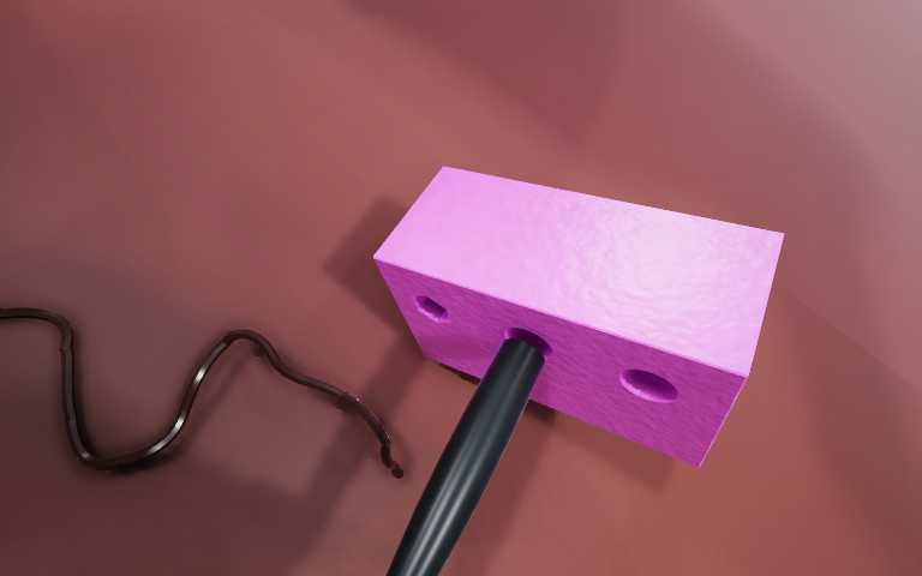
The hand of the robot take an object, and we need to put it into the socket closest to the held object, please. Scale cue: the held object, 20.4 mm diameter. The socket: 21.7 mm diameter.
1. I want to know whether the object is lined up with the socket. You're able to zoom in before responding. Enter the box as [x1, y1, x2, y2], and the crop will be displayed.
[390, 260, 680, 550]
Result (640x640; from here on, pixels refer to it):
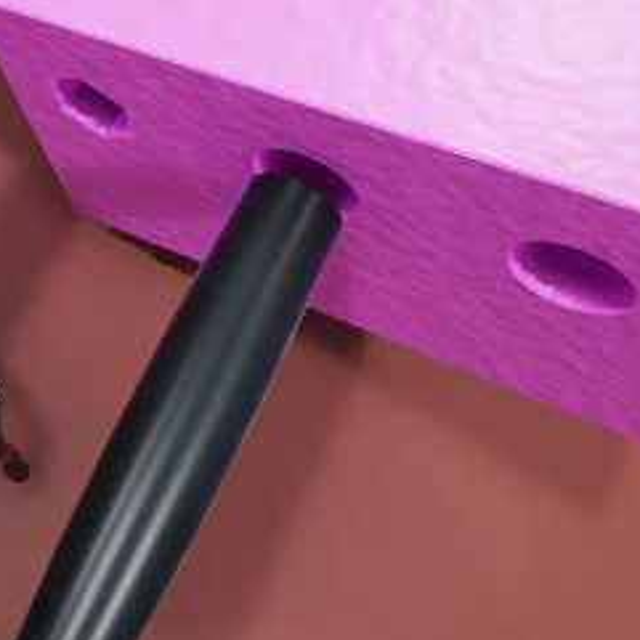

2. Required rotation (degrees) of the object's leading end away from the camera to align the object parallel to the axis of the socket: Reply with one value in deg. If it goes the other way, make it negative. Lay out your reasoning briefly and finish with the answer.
Leading end at (296, 201)
50 mm back along its center line: (173, 446)
If it were straight, that would be at (170, 443)
The difference has a component of 1.0 px away from the camera
At about 1.2 px/mm, that's 1.0 / 1.2 = 0.8 mm
Its tail end leans asin(0.8 / 50) = 1° that way, so its leading end points towards the camera
So: 1
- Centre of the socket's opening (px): (305, 184)
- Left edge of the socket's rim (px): (253, 157)
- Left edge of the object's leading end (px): (249, 177)
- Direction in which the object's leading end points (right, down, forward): [0.47, -0.76, 0.45]
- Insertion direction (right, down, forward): [0.48, -0.75, 0.46]
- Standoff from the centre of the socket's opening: 3.1 mm
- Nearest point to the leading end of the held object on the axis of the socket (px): (298, 198)
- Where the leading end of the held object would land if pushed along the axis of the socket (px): (303, 188)
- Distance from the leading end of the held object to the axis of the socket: 1.9 mm
